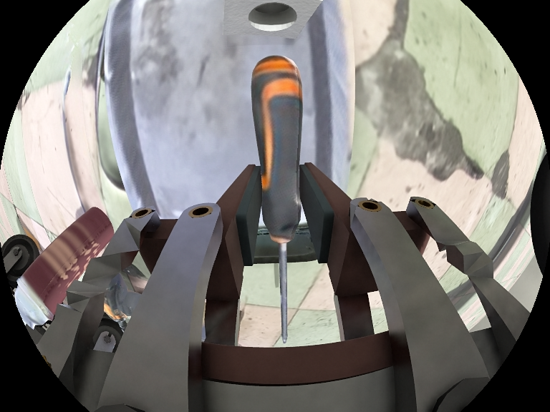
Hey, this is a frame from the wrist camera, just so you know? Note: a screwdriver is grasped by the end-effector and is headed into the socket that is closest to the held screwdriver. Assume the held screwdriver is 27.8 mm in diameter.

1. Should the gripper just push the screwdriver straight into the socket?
Not yet. Tilt the screwdriver's tail end 6 degrees to the near side, pivoting on its leading end. Then slide it straight in.
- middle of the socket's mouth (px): (272,17)
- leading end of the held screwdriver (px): (275,58)
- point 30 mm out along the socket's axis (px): (275,52)
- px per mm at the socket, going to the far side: 1.0
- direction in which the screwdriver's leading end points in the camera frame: [-0.04, -0.95, -0.32]
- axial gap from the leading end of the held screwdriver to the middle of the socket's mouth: 34.1 mm
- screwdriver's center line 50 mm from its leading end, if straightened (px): (280,141)
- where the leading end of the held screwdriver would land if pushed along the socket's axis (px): (272,18)
